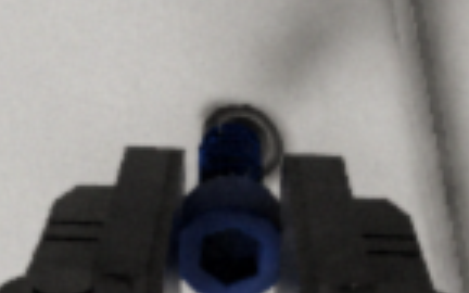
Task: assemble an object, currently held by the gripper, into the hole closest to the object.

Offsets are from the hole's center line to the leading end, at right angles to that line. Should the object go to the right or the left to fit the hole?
It should go to the left.
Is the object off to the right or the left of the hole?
It's off to the right.
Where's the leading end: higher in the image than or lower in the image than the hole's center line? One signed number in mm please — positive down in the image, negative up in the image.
-2.9
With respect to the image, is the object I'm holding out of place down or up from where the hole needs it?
up
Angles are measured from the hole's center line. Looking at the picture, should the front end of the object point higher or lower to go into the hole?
lower
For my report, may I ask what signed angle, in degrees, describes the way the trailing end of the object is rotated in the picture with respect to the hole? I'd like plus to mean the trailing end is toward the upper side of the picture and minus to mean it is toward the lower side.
-4°
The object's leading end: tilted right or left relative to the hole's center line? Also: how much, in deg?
left, 18 degrees
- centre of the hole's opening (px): (241, 143)
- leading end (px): (230, 149)
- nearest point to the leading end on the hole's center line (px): (219, 168)
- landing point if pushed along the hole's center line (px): (251, 124)
